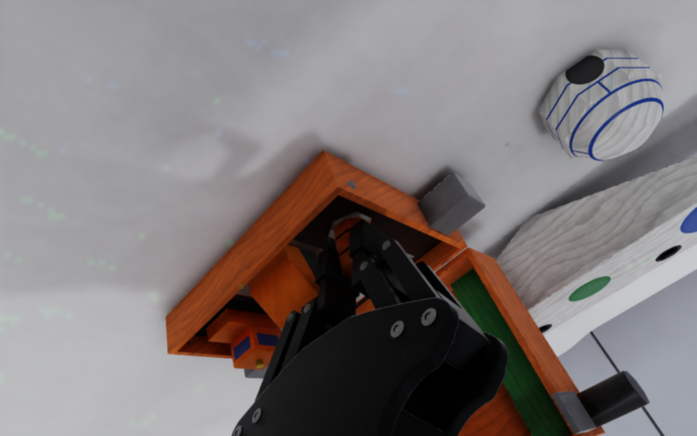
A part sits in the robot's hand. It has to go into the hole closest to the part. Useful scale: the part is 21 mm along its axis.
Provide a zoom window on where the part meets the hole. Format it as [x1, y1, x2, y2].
[290, 190, 390, 290]
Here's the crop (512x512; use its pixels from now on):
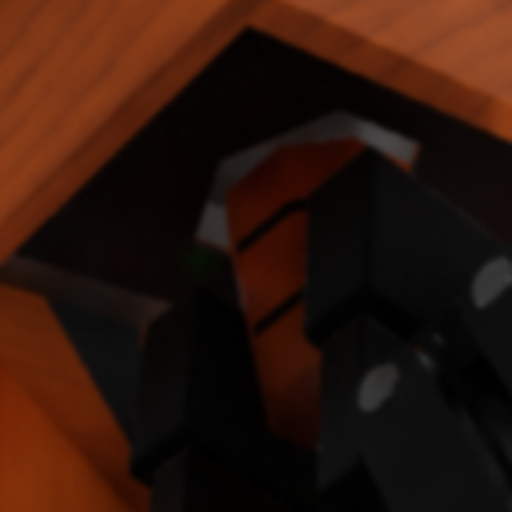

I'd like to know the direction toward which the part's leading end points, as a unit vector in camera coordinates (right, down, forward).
[-0.18, -0.75, 0.64]

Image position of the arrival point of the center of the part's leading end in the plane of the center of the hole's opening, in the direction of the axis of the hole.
(309, 181)

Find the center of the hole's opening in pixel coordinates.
(308, 195)

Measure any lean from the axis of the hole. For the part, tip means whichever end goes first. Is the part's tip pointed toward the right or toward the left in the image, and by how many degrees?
Toward the right, 6°

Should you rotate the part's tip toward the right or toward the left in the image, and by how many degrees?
Toward the left, 6°

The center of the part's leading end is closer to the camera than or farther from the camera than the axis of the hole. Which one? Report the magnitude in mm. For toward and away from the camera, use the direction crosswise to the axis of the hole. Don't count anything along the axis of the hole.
closer, 1.7 mm

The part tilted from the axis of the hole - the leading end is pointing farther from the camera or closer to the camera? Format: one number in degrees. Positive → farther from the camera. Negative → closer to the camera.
3

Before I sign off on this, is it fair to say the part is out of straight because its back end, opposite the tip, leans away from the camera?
No

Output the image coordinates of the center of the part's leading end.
(315, 196)

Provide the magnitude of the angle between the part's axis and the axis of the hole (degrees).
7°
